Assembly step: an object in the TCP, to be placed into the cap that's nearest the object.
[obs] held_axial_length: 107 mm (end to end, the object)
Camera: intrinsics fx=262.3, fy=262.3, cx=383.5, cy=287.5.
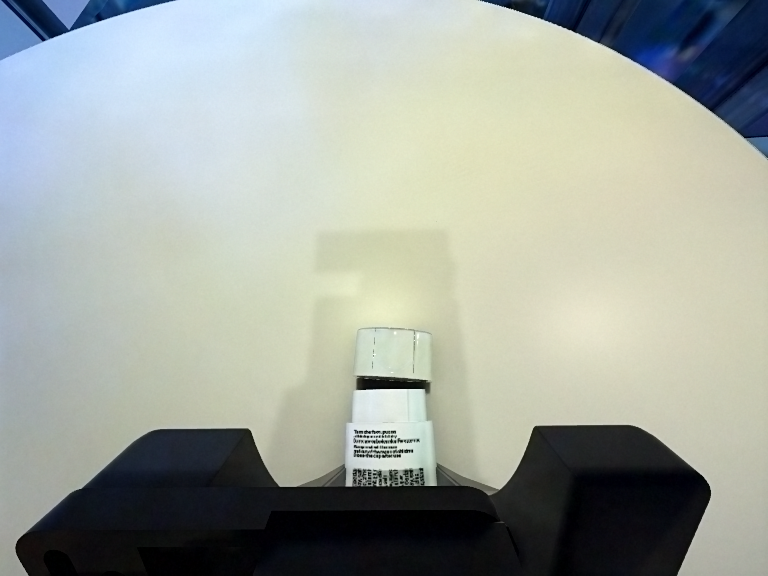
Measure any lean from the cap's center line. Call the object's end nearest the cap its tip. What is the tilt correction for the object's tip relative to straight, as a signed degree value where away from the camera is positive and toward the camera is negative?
-2°
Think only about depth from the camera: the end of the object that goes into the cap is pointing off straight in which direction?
Away from the camera
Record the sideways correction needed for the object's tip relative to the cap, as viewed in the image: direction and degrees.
Right, 5°
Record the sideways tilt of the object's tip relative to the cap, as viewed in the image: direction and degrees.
Left, 5°
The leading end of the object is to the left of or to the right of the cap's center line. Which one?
left
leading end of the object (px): (388, 390)
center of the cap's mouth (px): (392, 378)
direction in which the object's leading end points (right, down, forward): [-0.02, -0.91, 0.42]
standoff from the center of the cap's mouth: 6.5 mm
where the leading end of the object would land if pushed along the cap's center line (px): (389, 378)
